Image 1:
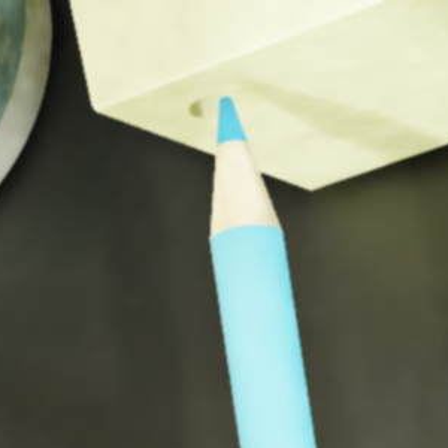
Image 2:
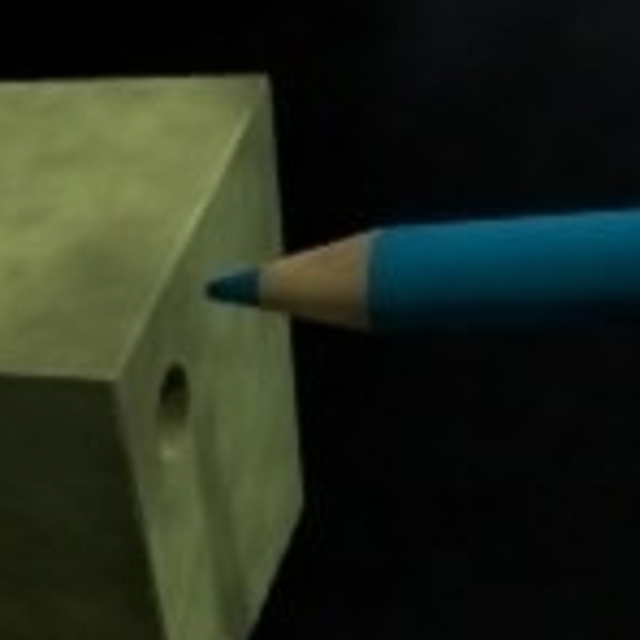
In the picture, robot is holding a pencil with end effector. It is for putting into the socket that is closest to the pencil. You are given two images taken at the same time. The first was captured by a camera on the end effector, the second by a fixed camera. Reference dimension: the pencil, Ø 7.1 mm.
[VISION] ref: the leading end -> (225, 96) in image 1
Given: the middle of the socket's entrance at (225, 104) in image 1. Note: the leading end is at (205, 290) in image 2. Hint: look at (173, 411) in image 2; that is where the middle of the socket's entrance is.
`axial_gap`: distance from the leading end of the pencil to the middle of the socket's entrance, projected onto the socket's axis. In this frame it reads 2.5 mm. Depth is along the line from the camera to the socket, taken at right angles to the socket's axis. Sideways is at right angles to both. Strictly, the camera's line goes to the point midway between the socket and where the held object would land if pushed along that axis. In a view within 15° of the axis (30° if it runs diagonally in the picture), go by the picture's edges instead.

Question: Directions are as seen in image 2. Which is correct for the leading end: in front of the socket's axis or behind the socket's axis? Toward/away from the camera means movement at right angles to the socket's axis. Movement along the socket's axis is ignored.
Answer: in front
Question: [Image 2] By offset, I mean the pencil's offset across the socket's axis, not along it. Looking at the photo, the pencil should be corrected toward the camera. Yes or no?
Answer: No
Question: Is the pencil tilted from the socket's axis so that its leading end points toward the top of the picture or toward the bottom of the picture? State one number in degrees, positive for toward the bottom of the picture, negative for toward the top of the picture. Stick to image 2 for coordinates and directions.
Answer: 4
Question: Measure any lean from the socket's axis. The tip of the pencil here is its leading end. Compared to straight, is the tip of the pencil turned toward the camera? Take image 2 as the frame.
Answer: No
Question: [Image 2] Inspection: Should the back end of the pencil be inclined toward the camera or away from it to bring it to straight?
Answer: The back end should be inclined 4° away from the camera.
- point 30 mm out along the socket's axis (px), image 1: (285, 383)
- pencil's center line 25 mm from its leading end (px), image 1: (262, 340)
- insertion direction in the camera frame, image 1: [-0.22, -0.98, 0.05]
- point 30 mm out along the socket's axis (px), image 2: (531, 434)
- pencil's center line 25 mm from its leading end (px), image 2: (518, 273)
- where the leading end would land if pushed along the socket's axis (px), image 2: (176, 289)
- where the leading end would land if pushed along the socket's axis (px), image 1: (220, 72)
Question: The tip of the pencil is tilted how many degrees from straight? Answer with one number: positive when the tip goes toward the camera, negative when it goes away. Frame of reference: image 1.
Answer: -4°
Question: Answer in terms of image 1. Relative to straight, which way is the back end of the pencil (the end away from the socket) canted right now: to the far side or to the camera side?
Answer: Camera side
